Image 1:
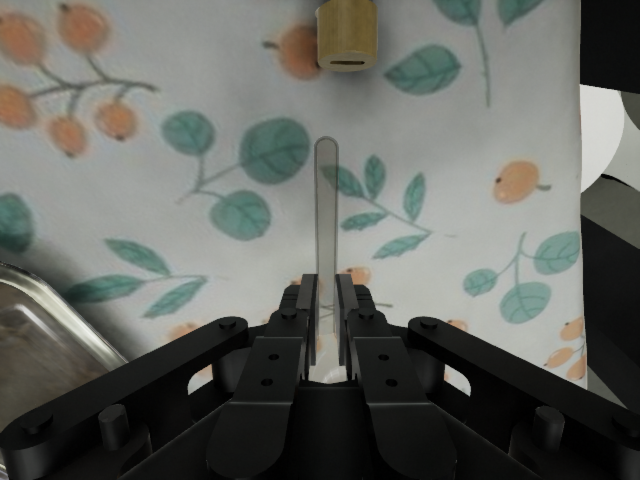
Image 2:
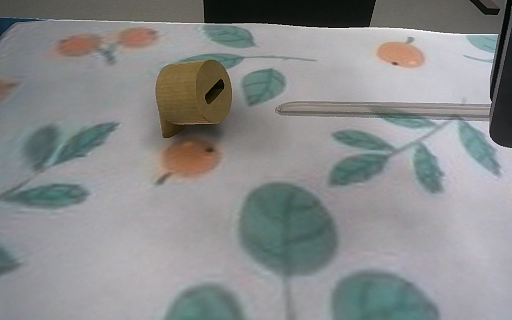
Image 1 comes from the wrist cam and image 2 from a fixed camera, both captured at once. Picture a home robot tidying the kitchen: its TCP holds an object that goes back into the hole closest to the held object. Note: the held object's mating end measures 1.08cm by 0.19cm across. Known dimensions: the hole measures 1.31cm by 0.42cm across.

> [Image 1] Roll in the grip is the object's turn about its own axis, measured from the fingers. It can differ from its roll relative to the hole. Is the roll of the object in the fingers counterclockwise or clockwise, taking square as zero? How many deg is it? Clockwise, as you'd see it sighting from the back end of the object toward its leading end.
Clockwise, 20°
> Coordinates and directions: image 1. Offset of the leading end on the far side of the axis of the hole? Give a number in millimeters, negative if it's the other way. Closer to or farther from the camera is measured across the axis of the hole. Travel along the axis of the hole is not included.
+2.0
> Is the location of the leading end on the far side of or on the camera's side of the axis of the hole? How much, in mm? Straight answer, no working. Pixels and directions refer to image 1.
Far side, 2.0 mm
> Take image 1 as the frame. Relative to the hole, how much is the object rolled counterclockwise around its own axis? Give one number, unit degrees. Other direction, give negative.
-14
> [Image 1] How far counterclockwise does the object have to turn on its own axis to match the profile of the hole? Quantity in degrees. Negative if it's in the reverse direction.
+14
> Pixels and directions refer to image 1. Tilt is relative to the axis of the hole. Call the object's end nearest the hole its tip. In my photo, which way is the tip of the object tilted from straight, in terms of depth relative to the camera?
Toward the camera
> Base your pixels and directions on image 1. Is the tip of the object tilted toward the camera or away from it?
toward
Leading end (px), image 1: (326, 135)
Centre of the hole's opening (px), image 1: (347, 62)
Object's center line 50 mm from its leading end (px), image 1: (325, 256)
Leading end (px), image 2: (276, 108)
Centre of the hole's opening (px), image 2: (215, 91)
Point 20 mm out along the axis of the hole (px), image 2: (265, 88)
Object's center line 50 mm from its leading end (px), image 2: (457, 114)
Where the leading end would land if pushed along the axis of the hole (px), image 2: (207, 110)
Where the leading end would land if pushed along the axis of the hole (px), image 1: (326, 65)
